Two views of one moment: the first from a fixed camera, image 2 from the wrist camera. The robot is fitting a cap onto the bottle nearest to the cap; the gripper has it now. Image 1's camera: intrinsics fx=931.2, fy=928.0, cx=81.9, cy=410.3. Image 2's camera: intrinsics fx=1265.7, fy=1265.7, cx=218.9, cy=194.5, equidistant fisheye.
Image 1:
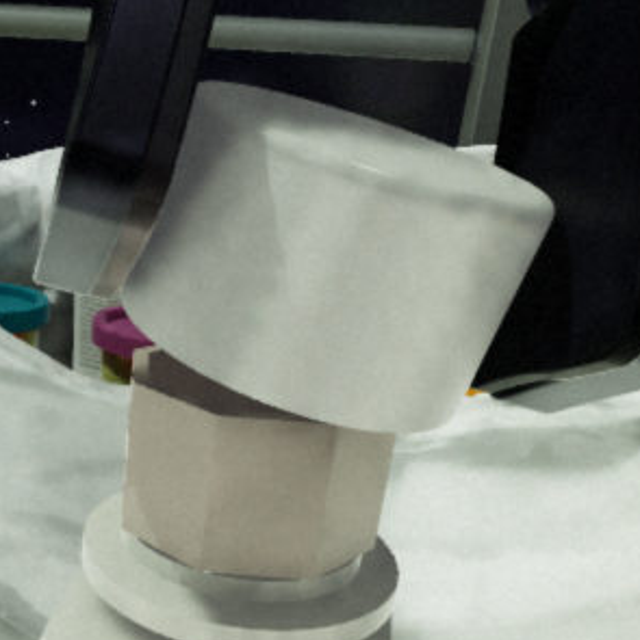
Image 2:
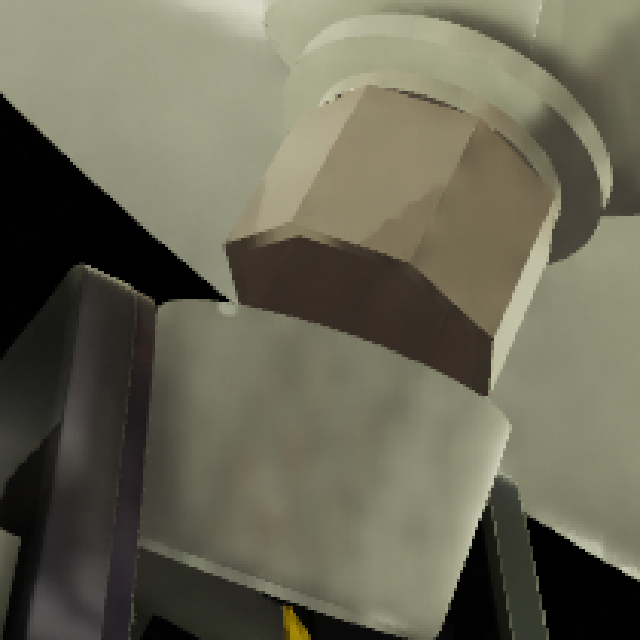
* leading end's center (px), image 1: x=286, y=339
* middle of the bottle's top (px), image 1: x=260, y=372
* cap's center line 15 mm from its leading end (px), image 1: x=354, y=173
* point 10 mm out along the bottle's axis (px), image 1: x=274, y=264
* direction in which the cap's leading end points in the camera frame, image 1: [-0.26, 0.85, 0.45]
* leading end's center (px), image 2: x=331, y=375
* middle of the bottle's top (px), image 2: x=357, y=322
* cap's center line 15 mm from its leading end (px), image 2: x=269, y=549
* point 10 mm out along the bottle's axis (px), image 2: x=304, y=425
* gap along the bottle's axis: 0.4 cm
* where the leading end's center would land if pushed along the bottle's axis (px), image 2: x=351, y=337
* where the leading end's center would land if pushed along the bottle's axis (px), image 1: x=280, y=382
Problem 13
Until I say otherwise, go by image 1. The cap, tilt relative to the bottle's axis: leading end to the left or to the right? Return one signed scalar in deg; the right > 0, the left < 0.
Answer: -13
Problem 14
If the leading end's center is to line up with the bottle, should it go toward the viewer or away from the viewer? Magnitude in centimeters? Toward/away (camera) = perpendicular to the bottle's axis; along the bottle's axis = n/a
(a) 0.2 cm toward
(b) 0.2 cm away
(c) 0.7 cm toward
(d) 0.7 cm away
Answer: b
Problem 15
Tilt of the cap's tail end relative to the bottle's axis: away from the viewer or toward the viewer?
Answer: toward
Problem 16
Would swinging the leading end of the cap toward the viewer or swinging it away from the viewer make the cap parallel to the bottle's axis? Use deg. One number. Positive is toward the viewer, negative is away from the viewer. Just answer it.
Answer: 5
